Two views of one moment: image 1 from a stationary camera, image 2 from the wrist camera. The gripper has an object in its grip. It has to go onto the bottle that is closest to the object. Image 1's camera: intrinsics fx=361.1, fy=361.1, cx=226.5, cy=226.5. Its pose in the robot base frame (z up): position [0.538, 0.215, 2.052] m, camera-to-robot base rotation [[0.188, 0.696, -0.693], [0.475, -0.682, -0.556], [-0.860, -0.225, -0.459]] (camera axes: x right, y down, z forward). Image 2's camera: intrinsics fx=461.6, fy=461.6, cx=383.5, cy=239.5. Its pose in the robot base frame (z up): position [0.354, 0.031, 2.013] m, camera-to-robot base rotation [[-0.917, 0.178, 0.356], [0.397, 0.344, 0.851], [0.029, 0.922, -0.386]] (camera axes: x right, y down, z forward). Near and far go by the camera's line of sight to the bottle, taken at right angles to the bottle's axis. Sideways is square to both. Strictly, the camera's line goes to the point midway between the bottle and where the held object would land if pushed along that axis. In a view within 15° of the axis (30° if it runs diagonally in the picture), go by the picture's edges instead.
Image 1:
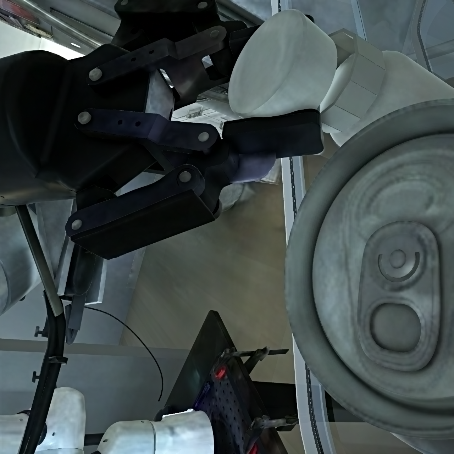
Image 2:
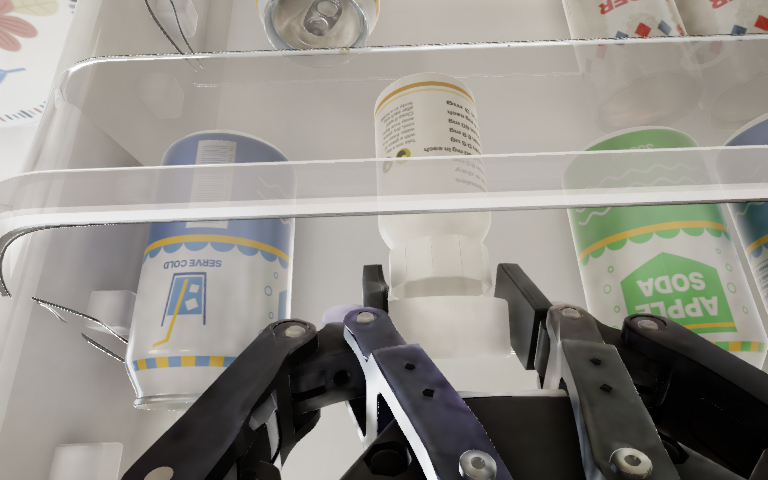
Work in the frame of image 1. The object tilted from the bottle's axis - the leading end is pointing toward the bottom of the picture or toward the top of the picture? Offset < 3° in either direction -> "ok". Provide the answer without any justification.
down

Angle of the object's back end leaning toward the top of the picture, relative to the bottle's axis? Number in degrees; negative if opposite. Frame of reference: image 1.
6

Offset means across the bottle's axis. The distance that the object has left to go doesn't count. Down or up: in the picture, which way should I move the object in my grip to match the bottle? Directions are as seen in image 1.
up

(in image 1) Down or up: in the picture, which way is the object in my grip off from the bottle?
down

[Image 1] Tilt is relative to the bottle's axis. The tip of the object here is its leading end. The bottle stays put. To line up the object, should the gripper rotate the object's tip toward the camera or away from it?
Rotate the tip 5° toward the camera.

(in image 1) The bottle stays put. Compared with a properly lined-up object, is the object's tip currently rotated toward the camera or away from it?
The tip is rotated 5° away from the camera.

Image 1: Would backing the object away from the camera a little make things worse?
Yes
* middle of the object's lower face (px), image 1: [293, 85]
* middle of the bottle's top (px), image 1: [321, 76]
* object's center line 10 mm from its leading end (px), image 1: [276, 73]
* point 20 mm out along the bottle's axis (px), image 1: [282, 54]
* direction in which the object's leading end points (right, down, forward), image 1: [0.78, 0.26, 0.57]
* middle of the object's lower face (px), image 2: [442, 303]
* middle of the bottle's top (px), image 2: [440, 292]
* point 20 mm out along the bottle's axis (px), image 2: [444, 346]
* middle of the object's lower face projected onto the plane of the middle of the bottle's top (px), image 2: [440, 284]
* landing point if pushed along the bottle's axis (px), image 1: [306, 92]

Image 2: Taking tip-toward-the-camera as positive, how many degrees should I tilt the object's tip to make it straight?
-8 degrees

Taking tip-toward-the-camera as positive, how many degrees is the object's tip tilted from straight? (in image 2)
8 degrees

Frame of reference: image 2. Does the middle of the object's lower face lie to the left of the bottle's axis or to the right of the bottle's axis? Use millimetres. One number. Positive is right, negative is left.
0.4
